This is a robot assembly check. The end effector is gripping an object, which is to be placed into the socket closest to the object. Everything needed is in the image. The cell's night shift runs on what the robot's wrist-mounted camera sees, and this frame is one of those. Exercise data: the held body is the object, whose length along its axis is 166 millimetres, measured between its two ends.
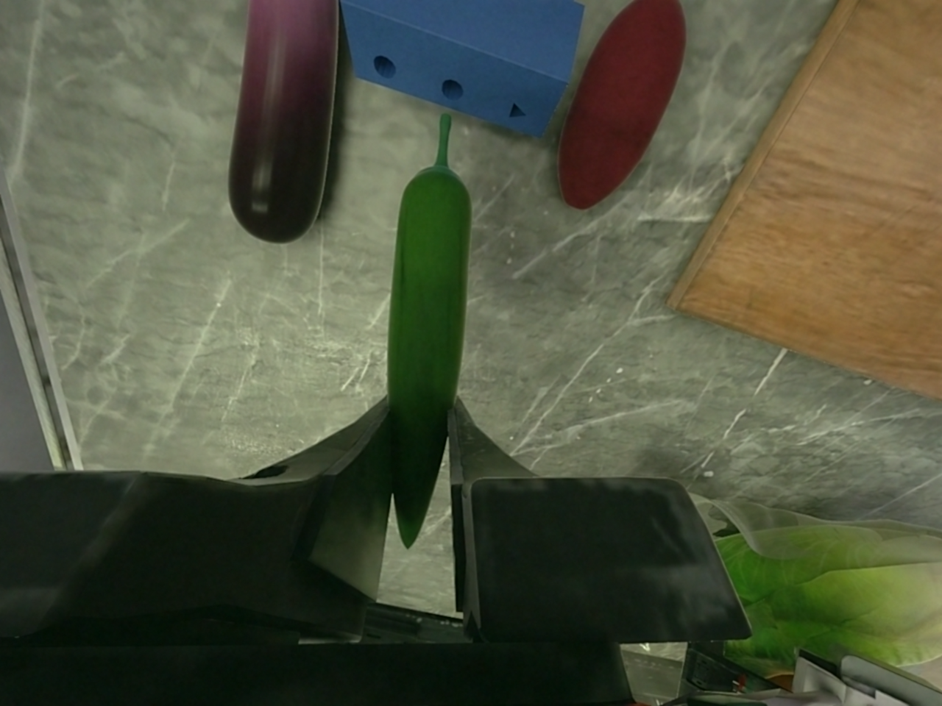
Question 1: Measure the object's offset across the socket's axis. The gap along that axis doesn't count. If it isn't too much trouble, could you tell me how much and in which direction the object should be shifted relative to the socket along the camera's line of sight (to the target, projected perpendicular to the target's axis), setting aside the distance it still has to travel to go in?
4 mm toward the camera

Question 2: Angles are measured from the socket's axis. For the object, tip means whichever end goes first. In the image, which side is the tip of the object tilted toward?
Left

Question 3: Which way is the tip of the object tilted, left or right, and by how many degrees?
Left, 9 degrees
